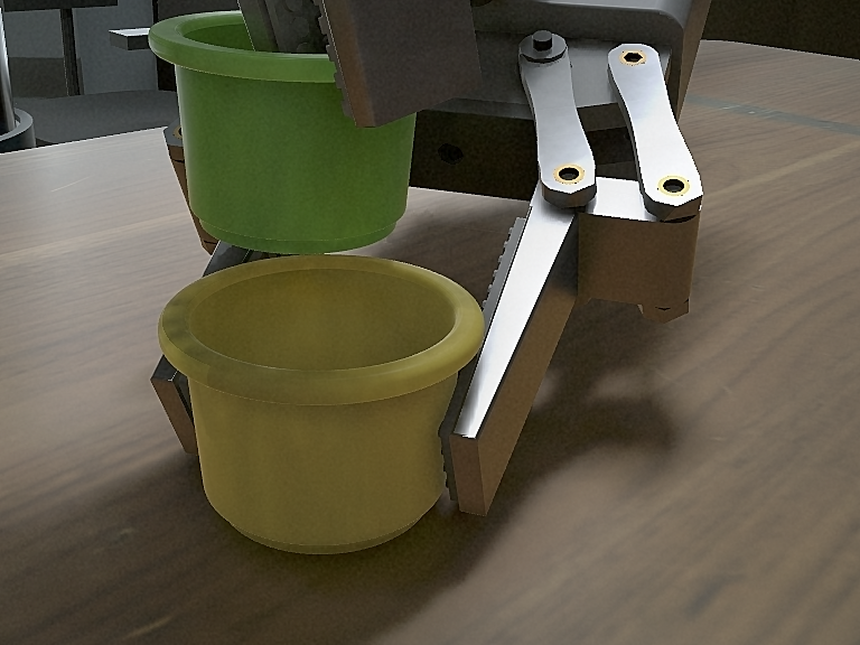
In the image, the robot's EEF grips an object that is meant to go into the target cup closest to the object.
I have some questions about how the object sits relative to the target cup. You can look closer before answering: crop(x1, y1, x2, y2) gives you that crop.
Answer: crop(30, 0, 510, 480)
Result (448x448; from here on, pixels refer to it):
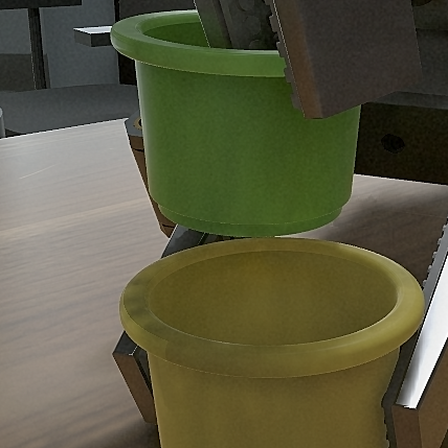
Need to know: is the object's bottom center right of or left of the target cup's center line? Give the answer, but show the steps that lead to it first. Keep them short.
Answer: Bottom at [251, 205], target cup at [273, 288]
Gap along the axis ≈ 8.5 mm
Pushed straight in, it lands at [252, 244]
Its miss has a component of 21.0 px left
Scale that way ≈ 5.23 px/mm
Offset = 21.0 / 5.23 = 4.0 mm
=> left
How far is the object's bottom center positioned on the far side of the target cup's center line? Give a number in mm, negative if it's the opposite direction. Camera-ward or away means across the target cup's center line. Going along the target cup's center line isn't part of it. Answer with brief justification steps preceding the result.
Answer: Bottom at [251, 205], target cup at [273, 288]
Gap along the axis ≈ 8.5 mm
Pushed straight in, it lands at [252, 244]
Its miss has a component of 43.5 px farther from the camera
Scale that way ≈ 1.93 px/mm
Offset = 43.5 / 1.93 = 22.5 mm
=> 22.5
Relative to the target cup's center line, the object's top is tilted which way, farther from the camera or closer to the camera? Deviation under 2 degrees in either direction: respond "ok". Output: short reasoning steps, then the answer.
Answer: Bottom at [251, 205]
20 mm back along its center line: [251, 105]
If it were straight, that would be at [249, 105]
The difference has a component of 0.4 px closer to the camera
At about 1.14 px/mm, that's 0.4 / 1.14 = 0.4 mm
Its top leans asin(0.4 / 20) = 1° that way, so its bottom points farther from the camera
=> ok
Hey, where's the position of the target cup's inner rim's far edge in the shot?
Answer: [272, 244]
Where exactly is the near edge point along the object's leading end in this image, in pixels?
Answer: [250, 237]
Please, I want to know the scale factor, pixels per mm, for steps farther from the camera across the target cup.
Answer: 2.2
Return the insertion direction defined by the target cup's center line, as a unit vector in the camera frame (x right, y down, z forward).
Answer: [-0.03, 0.91, 0.40]
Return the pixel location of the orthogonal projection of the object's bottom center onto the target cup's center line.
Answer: [273, 244]
